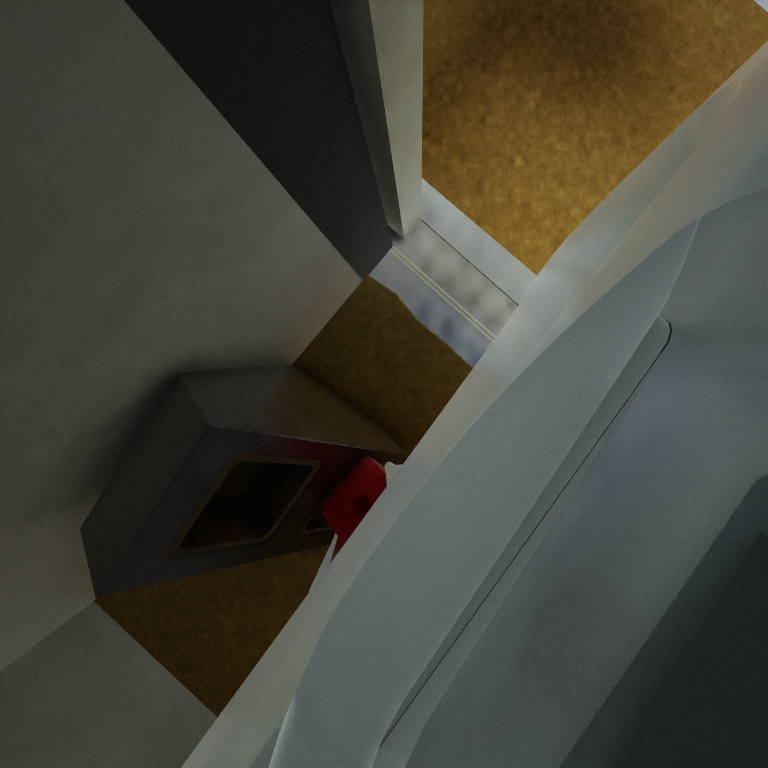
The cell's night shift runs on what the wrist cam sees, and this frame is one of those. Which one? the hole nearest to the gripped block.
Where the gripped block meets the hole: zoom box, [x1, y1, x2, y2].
[240, 370, 420, 550]
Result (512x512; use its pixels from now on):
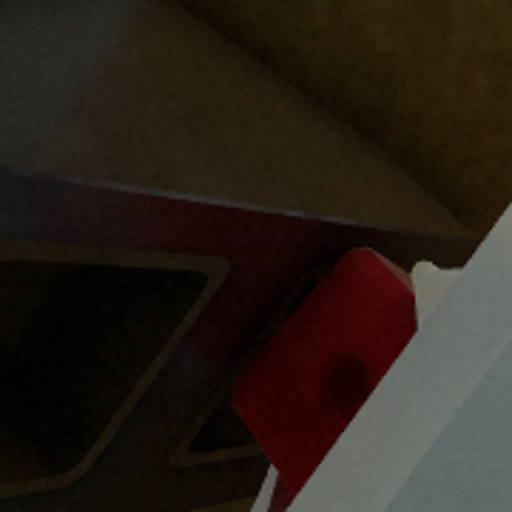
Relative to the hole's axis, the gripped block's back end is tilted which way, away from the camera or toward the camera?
toward
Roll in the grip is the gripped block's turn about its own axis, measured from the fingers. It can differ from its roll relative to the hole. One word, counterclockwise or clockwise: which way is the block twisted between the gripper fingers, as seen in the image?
clockwise
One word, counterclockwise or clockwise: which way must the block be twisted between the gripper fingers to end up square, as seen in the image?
counterclockwise
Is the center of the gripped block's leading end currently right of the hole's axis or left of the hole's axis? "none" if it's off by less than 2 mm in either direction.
right
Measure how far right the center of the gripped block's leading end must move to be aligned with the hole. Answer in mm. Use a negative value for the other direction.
-6.5
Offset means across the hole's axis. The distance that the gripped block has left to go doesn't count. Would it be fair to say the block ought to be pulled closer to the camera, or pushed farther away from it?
pushed
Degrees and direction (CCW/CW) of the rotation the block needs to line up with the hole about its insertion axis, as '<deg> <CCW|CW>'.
13 CCW
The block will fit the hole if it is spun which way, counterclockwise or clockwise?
counterclockwise
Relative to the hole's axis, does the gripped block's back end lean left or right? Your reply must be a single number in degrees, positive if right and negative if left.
-1
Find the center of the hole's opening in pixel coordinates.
(312, 364)
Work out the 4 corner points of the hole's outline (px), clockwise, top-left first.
(309, 278), (425, 285), (313, 435), (180, 456)
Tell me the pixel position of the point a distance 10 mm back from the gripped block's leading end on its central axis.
(369, 377)
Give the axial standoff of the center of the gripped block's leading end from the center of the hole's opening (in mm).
5.0 mm
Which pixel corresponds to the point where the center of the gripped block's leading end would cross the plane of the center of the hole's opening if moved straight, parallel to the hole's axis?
(321, 318)
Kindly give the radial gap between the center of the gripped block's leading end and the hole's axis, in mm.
13.4 mm
